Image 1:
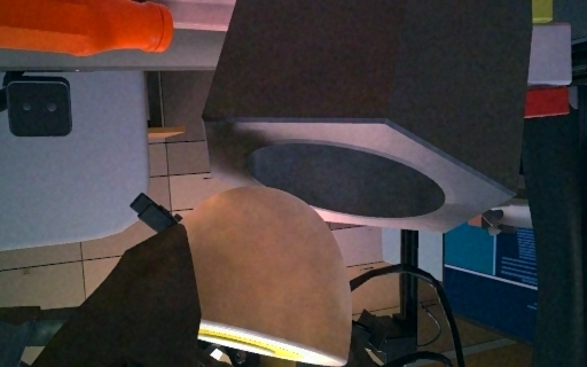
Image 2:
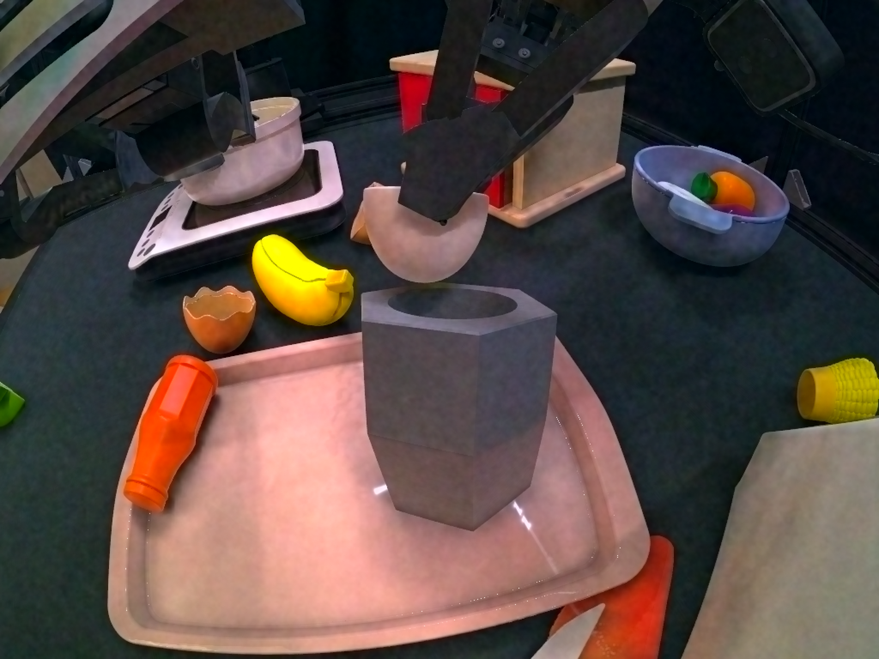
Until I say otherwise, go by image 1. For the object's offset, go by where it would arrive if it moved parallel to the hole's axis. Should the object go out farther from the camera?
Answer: No
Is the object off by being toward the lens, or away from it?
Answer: Away from the lens, 1.4 mm.
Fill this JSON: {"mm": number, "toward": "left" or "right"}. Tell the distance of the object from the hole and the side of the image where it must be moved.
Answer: {"mm": 12.9, "toward": "right"}
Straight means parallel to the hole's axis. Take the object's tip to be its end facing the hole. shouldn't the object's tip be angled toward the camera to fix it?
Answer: yes
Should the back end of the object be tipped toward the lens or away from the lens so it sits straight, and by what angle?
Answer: Away from the lens, 4.0°
